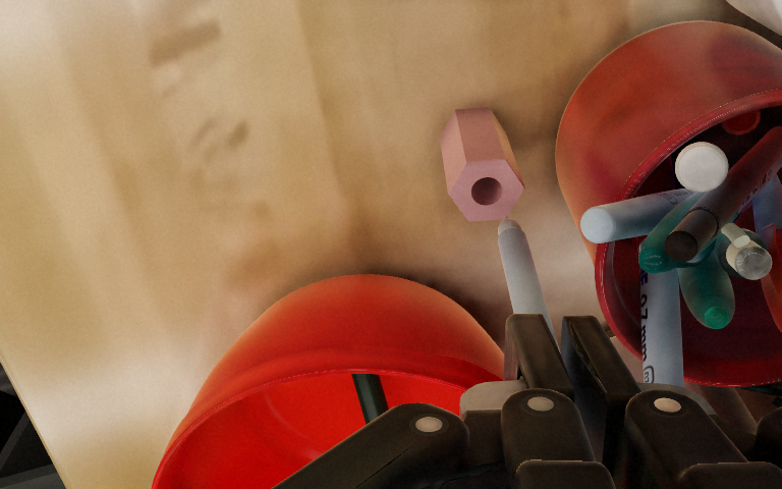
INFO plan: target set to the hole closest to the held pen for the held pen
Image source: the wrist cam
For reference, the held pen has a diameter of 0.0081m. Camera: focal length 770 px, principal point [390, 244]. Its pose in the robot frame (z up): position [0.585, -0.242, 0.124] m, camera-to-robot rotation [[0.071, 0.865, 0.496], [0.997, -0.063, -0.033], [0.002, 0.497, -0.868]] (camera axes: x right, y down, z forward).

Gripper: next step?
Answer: Move the held pen 3.6 mm left and 8.0 mm closer to the camera. Then slide it straight in.
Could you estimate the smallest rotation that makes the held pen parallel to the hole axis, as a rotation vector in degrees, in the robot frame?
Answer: [-1, 0, 0]
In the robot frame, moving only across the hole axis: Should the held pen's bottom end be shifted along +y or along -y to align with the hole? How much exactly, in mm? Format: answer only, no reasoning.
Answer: -y, 5.3 mm
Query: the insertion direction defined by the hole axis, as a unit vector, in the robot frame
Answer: [0.00, 0.00, -1.00]
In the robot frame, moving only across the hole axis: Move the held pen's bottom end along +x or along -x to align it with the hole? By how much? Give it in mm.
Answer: -x, 7.0 mm
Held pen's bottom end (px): [506, 216]
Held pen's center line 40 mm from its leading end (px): [525, 290]
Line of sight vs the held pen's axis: 29°
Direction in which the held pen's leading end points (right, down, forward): [0.01, -0.50, 0.87]
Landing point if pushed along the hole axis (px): [504, 211]
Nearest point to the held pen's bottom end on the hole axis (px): [488, 196]
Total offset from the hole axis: 8.7 mm
